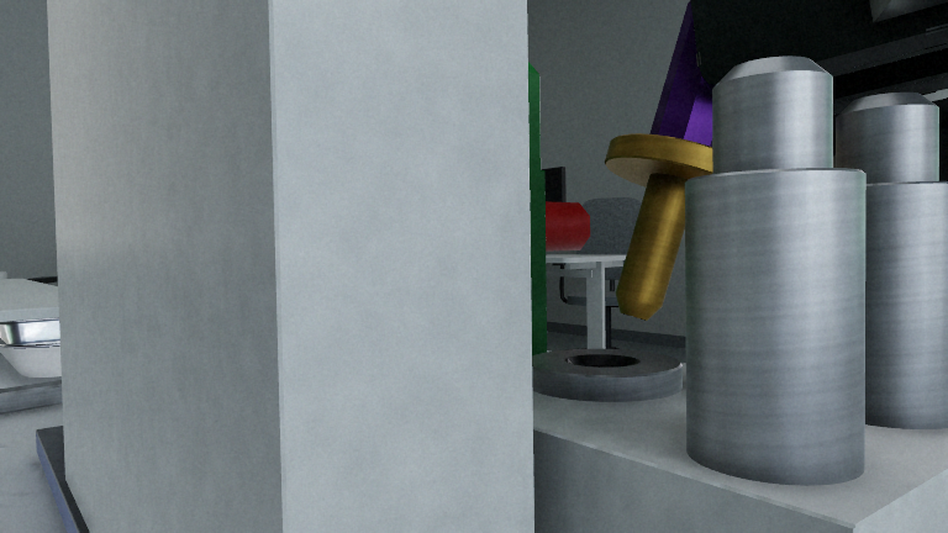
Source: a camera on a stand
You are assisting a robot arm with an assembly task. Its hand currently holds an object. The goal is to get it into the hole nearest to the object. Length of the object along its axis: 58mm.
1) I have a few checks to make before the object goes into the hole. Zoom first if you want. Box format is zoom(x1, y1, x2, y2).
zoom(490, 140, 790, 440)
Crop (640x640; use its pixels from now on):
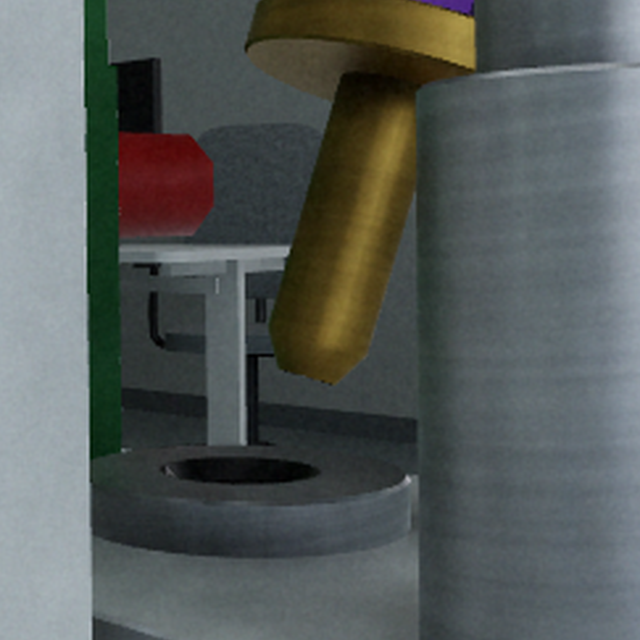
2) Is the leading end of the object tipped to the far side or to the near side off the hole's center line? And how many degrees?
7° to the near side
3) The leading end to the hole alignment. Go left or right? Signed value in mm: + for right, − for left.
-5.3
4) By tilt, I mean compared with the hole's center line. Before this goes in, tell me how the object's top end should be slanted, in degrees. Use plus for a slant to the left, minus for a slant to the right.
+16°
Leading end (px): (306, 377)
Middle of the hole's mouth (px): (239, 469)
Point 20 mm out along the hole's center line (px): (236, 219)
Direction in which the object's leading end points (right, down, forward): [-0.28, 0.96, -0.02]
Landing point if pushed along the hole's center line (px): (307, 469)
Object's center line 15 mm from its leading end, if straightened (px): (304, 187)
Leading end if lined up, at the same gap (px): (238, 377)
